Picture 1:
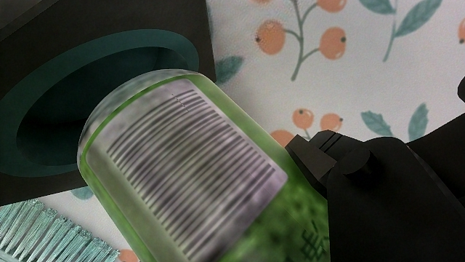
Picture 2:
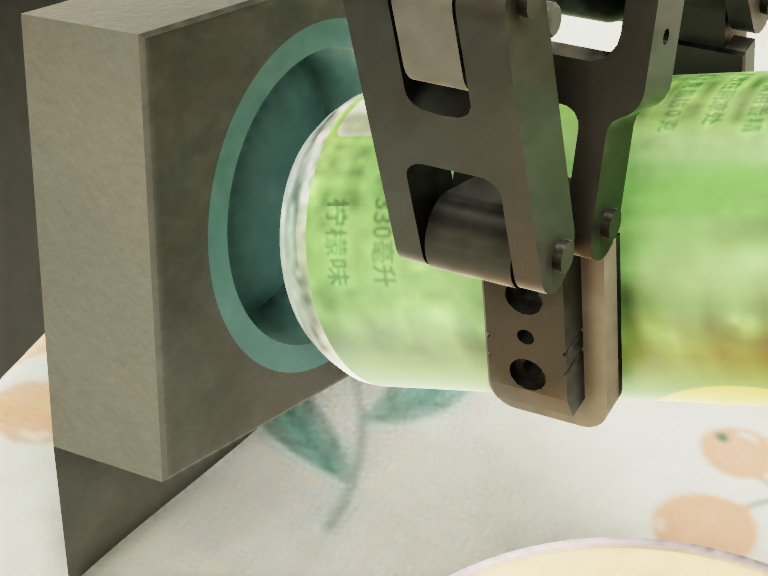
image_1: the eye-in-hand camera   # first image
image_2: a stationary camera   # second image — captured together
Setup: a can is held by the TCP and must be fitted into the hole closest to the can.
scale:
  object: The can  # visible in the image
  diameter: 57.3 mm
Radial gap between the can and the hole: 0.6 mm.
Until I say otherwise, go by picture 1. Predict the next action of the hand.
Swing the can's tail end 11° further from the camera, pivoting on its leading end. Shift the can 5 mm to the left and 7 mm nearer to the camera. Then slide it straight in.
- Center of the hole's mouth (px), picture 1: (125, 112)
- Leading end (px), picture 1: (149, 119)
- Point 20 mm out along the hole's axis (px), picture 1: (160, 152)
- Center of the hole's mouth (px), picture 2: (322, 197)
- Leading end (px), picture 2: (352, 237)
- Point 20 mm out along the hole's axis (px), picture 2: (408, 216)
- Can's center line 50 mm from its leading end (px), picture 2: (579, 238)
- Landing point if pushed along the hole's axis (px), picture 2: (333, 233)
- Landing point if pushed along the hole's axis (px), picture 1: (142, 111)
